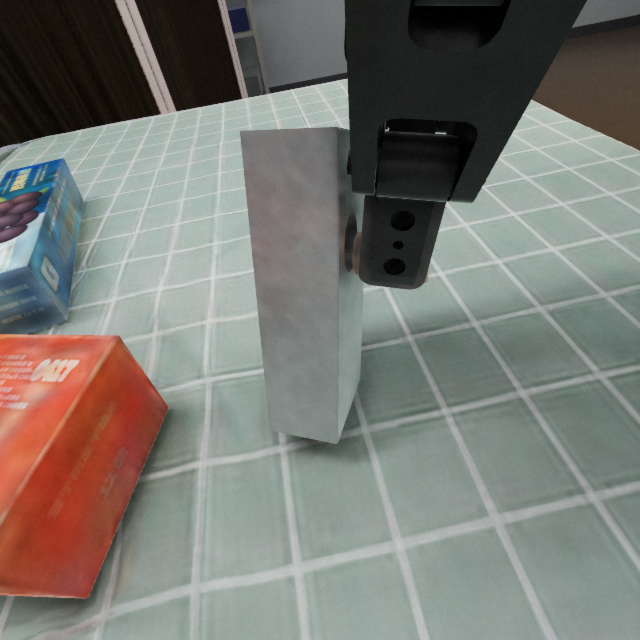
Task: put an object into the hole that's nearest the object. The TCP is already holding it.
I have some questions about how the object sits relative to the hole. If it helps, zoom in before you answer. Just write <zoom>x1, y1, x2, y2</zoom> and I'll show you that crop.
<zoom>270, 180, 420, 330</zoom>
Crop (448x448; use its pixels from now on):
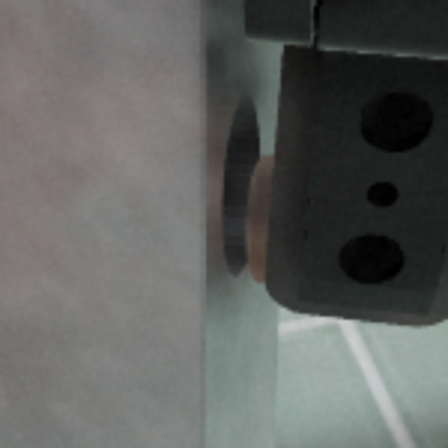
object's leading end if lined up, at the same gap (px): (249, 188)
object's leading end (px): (257, 219)
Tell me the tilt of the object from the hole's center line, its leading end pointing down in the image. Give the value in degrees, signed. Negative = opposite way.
1
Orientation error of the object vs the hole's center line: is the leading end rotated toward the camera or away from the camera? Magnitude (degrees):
0°
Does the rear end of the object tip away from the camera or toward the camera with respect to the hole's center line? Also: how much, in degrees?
0°
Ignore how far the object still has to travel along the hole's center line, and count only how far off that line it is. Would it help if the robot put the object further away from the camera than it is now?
No
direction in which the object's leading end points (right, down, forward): [-0.96, -0.09, 0.28]
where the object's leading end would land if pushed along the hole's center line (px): (251, 218)
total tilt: 1°
